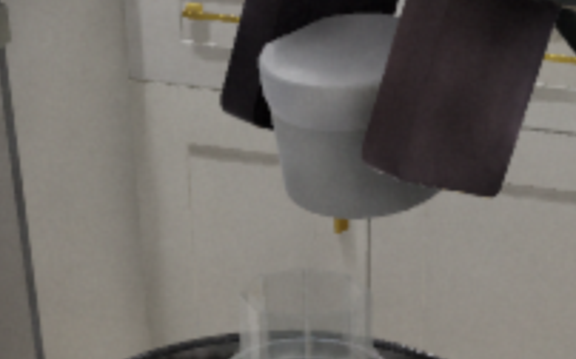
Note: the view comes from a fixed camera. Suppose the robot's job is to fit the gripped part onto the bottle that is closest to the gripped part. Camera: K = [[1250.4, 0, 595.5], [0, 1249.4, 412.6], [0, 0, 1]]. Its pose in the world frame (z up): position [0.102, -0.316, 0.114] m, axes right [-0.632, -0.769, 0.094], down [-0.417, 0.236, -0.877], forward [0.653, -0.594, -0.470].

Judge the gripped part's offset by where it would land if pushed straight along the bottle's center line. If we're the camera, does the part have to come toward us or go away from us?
toward us

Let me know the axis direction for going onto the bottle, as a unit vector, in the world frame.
[0.00, 0.00, -1.00]

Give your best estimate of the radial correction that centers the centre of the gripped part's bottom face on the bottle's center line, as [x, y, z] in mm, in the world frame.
[-1.4, 10.5, 0.0]

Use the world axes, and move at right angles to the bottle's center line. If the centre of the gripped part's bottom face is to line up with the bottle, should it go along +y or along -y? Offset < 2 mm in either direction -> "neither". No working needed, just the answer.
+y

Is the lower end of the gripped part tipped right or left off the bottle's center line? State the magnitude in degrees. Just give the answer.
right, 9°

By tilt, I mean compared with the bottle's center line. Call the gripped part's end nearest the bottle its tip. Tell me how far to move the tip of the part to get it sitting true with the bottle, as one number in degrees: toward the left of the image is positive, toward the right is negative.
9°

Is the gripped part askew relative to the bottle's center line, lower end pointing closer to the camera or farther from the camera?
farther
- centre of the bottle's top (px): (306, 292)
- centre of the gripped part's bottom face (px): (368, 176)
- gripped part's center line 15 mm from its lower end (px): (352, 75)
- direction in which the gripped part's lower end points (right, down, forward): [0.02, 0.76, 0.65]
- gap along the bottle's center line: 14.8 mm
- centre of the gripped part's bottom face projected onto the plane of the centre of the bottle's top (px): (367, 275)
